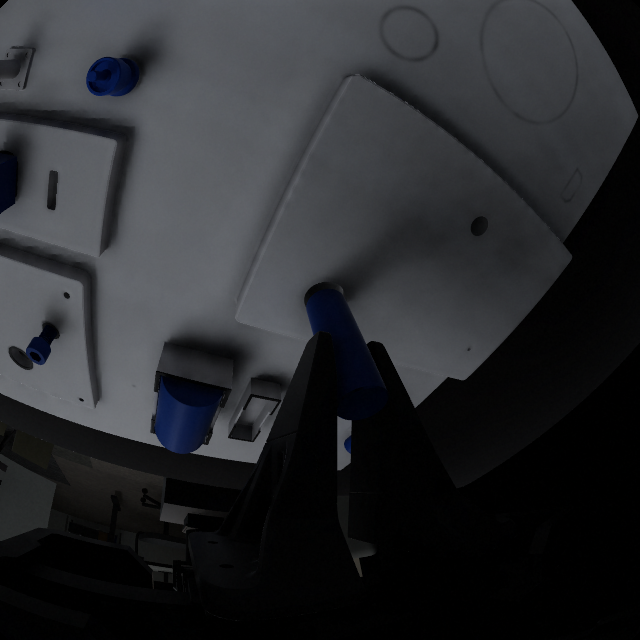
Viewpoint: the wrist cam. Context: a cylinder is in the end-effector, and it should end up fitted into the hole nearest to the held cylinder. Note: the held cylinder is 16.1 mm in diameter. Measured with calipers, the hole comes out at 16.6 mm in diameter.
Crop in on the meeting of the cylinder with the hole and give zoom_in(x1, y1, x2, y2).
zoom_in(250, 260, 430, 440)
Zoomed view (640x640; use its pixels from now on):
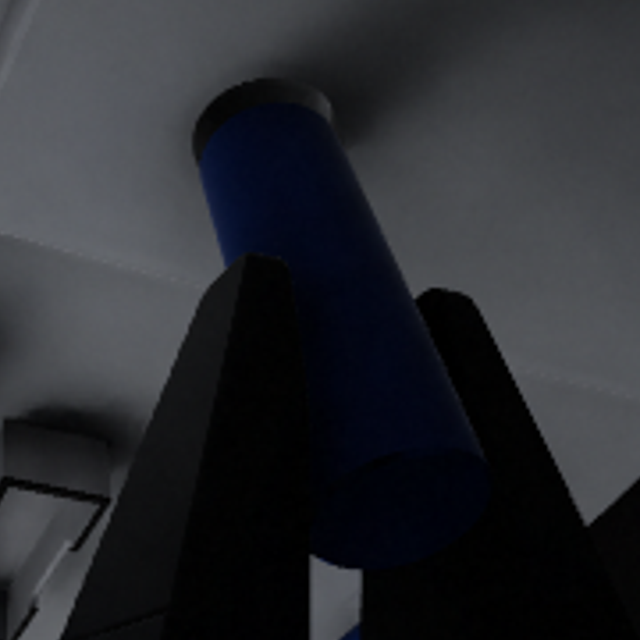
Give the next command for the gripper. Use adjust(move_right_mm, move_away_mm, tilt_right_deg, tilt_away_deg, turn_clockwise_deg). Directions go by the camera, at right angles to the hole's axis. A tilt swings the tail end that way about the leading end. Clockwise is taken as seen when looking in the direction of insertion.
adjust(0.2, 0.5, -4, 1, 0)
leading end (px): (269, 160)
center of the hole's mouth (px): (265, 139)
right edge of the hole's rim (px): (336, 121)
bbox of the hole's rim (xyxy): [193, 78, 336, 195]
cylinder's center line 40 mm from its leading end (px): (369, 429)
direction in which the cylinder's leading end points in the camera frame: [-0.20, -0.61, 0.77]
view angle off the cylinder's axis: 38 degrees
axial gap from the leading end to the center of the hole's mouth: 4.8 mm
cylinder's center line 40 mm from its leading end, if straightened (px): (340, 443)
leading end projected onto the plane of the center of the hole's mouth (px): (263, 136)
